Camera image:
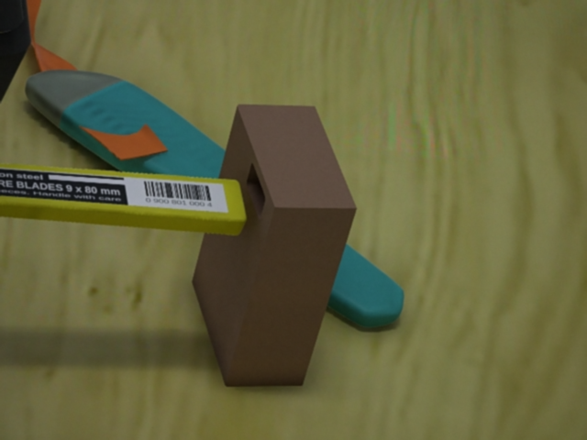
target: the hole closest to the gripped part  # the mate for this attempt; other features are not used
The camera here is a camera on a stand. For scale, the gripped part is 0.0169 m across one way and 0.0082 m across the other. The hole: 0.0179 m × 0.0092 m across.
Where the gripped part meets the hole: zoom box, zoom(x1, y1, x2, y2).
zoom(80, 80, 330, 330)
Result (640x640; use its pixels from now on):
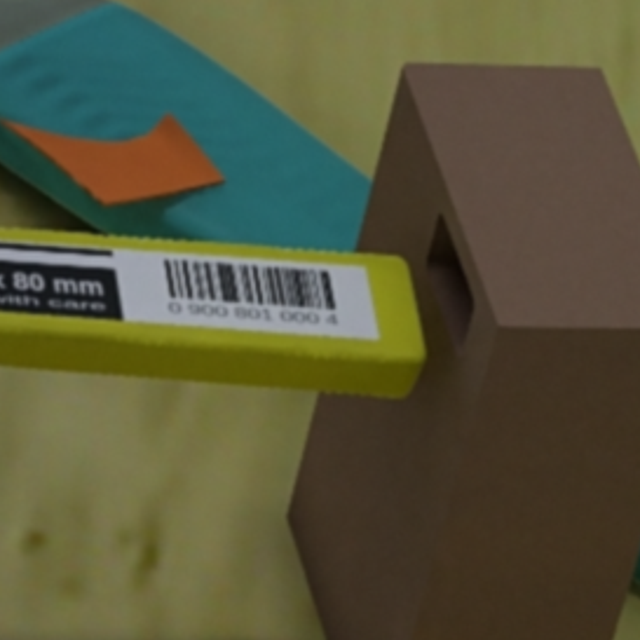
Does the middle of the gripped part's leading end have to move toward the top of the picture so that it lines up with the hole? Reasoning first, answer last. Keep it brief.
Leading end at [409, 327], hole at [449, 284]
Gap along the axis ≈ 3.1 mm
Pushed straight in, it lands at [434, 328]
Its miss has a component of 43.3 px toward the bottom of the picture
Scale that way ≈ 8.29 px/mm
Offset = 43.3 / 8.29 = 5.2 mm
Answer: yes
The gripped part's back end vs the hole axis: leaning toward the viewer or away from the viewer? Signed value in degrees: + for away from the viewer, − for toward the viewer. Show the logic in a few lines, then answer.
If it were straight, the gripped part would be seen about 72° from end-on
It's seen about 70° from end-on
Its back end leans 72 - 70 = 2° toward the viewer, so its leading end points away from the viewer
Answer: -2
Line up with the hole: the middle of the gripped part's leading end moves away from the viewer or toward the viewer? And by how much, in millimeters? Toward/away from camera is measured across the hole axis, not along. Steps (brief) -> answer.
Leading end at [409, 327], hole at [449, 284]
Gap along the axis ≈ 3.1 mm
Pushed straight in, it lands at [434, 328]
Its miss has a component of 15.4 px away from the viewer
Scale that way ≈ 2.58 px/mm
Offset = 15.4 / 2.58 = 6.0 mm
Answer: 6.0 mm toward
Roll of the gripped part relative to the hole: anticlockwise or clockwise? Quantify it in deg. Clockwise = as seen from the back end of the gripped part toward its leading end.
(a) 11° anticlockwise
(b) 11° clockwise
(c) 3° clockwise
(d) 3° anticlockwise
b
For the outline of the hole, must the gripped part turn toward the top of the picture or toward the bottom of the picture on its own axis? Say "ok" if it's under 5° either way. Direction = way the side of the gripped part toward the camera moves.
up
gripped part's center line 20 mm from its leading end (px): [253, 315]
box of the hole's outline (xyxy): [424, 208, 475, 362]
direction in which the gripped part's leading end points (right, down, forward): [0.93, 0.07, 0.36]
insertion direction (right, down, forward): [0.94, 0.01, 0.33]
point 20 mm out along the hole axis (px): [290, 282]
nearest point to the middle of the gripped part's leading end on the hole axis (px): [425, 284]
